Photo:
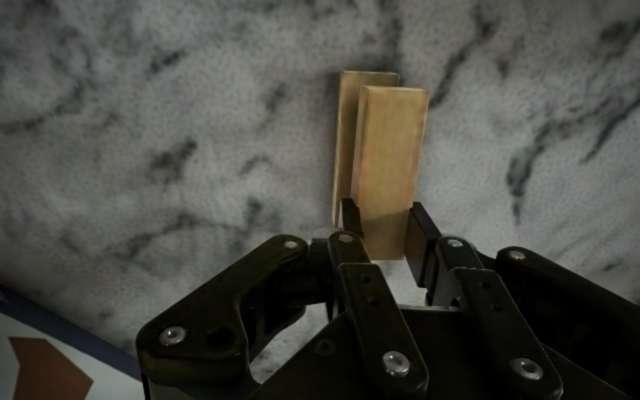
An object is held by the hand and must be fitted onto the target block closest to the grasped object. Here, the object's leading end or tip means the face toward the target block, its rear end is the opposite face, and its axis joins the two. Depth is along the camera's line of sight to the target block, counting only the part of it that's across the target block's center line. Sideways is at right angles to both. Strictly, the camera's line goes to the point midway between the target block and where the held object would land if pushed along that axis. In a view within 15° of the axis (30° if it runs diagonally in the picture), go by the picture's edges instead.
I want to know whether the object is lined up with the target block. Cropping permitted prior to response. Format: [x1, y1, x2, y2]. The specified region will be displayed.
[200, 10, 490, 300]
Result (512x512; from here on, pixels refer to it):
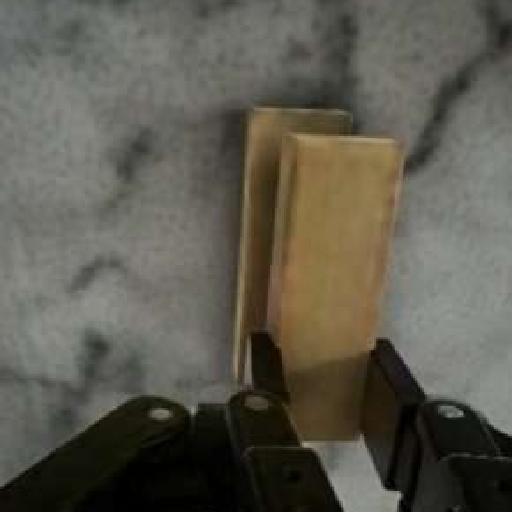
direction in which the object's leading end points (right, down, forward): [-0.10, -0.37, 0.92]
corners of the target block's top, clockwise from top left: (251, 108), (354, 112), (323, 387), (235, 386)
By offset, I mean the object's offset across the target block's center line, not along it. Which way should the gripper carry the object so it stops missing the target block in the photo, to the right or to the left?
It should carry it to the left.
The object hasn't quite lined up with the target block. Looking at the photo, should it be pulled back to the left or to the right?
It should be pulled back to the left.
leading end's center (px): (316, 286)
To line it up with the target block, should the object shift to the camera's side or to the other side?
the camera's side
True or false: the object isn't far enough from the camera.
False
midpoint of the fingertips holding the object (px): (312, 369)
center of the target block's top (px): (290, 260)
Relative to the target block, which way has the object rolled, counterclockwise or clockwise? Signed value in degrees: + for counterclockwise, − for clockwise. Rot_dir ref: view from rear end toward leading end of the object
-1
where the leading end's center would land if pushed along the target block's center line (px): (310, 277)
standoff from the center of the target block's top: 8.2 mm
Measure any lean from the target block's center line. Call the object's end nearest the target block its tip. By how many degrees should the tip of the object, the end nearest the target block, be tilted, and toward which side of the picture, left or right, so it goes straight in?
3° to the right
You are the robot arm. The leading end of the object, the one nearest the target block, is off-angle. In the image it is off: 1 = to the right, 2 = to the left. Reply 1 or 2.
2
